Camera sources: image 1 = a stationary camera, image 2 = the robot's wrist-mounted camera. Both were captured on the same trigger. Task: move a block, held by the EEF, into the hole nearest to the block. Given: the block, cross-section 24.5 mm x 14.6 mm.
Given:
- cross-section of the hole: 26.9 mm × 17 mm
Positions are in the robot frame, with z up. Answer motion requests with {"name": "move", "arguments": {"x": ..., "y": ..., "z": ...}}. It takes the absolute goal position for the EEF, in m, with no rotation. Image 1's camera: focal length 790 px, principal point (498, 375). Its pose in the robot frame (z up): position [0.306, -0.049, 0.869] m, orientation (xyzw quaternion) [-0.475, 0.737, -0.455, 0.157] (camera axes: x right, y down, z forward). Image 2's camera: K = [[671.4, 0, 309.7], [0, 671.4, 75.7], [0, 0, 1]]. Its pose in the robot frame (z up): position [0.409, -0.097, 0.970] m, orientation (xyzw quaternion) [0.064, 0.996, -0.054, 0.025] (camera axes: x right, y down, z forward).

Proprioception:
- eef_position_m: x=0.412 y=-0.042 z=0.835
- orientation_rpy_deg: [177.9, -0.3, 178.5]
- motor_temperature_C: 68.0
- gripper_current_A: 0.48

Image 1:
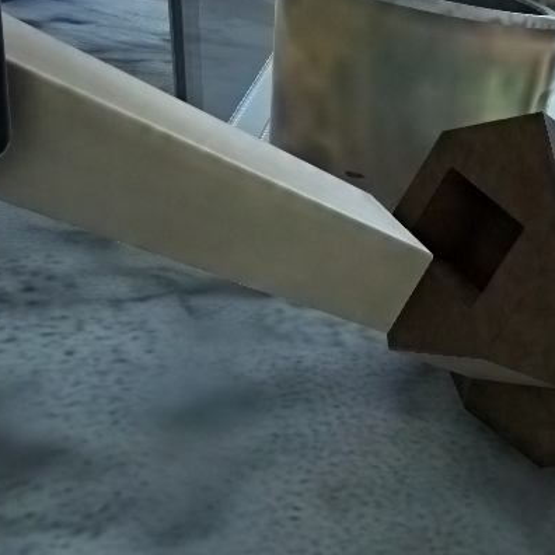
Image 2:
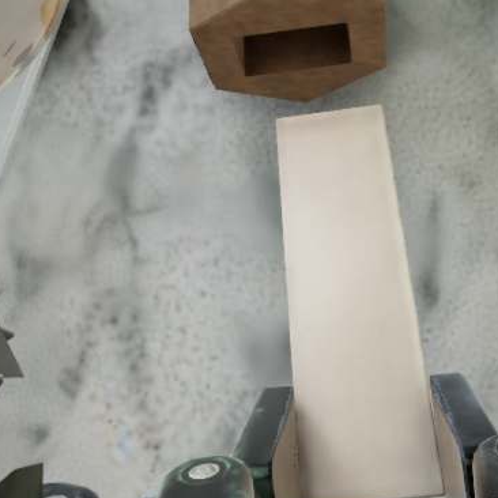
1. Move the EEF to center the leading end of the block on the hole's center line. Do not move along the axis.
{"name": "move", "arguments": {"x": 0.419, "y": -0.046, "z": 0.843}}

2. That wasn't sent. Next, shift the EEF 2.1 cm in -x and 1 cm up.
{"name": "move", "arguments": {"x": 0.391, "y": -0.042, "z": 0.845}}

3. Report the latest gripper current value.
0.48 A
